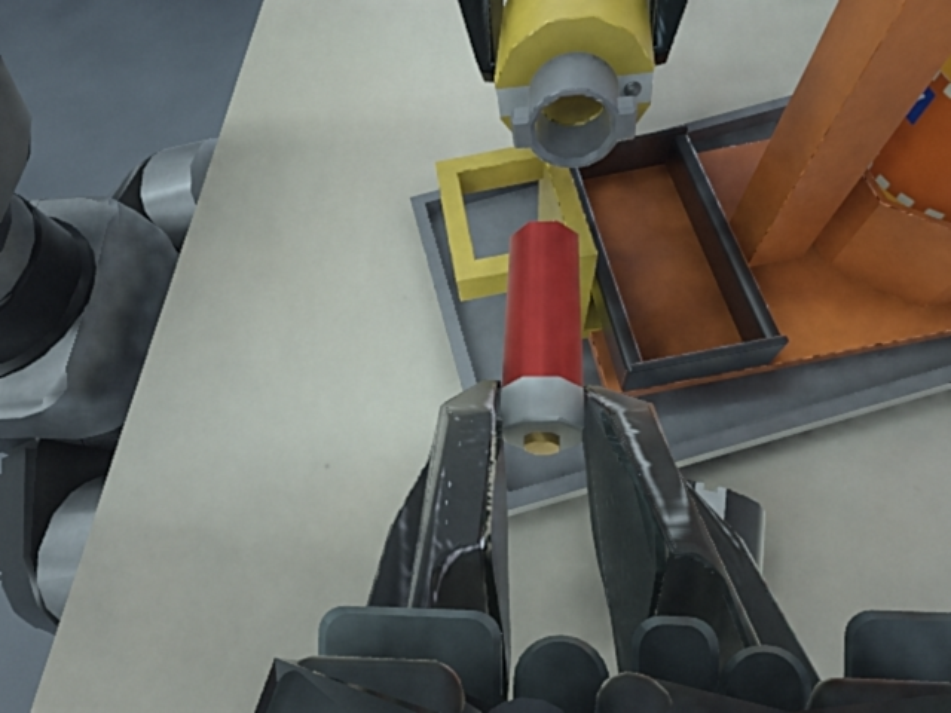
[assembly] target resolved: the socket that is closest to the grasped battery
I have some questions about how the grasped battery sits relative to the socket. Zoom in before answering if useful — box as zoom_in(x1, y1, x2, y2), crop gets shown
zoom_in(300, 60, 790, 550)
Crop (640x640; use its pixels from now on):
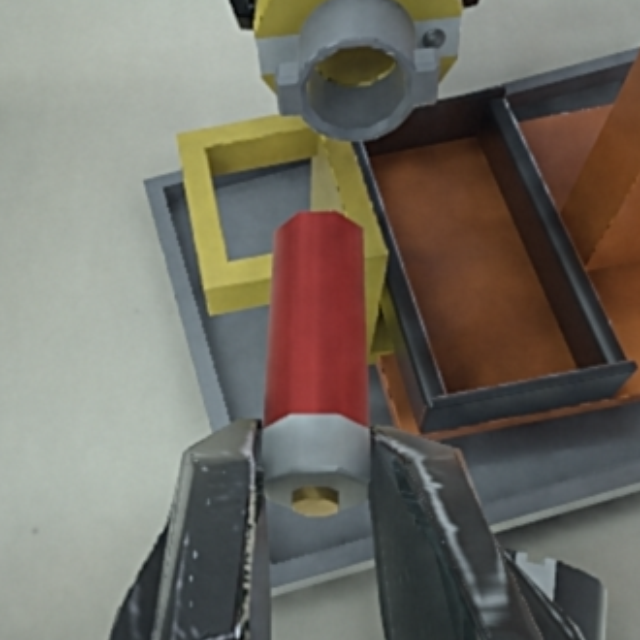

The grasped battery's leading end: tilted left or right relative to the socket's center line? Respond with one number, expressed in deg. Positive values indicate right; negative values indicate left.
-1

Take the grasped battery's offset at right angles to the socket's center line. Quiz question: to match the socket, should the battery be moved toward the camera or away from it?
Toward it

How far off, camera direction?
10.3 mm too far from the camera.

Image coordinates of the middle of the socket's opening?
(355, 94)

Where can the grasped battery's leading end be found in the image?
(318, 238)

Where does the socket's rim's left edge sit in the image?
(303, 95)

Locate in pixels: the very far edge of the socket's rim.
(354, 135)

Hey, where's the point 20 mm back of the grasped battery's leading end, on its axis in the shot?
(317, 341)

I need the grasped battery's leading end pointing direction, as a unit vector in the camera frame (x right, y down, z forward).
[0.07, -0.86, 0.51]

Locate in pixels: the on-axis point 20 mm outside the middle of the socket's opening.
(355, 183)

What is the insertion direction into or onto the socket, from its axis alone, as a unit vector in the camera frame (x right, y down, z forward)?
[0.09, -0.87, 0.49]

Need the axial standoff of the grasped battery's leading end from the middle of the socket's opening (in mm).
21.5 mm

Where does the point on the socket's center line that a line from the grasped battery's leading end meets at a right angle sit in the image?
(355, 191)

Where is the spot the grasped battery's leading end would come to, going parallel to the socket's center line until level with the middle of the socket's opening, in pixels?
(322, 144)
